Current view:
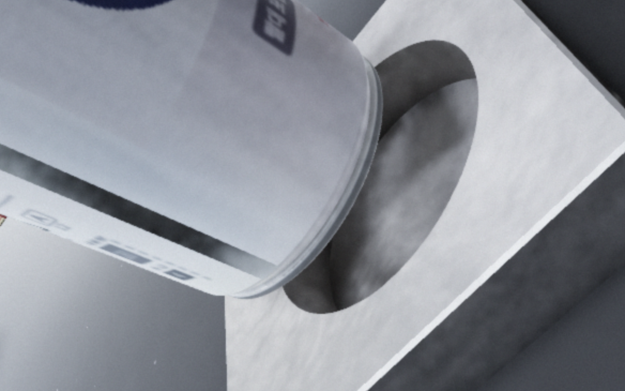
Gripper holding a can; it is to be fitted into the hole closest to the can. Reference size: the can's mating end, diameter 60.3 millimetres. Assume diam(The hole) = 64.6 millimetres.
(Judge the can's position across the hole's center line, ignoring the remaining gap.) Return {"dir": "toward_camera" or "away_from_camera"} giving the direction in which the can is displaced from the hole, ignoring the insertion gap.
{"dir": "away_from_camera"}

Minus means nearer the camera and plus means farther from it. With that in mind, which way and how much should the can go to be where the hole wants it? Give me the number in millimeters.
-8.3 mm

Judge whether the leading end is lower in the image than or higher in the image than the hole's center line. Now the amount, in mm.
Lower, 8.2 mm

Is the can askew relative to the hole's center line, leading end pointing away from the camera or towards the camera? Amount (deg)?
Away, 3.6°
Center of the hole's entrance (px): [365, 171]
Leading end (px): [290, 171]
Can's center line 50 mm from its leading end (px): [57, 43]
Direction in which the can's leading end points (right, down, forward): [0.69, 0.39, 0.60]
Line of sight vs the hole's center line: 61.7°
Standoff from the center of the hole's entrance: 11.4 mm
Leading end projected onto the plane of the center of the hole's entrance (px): [331, 194]
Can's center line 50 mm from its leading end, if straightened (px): [55, 42]
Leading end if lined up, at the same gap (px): [323, 145]
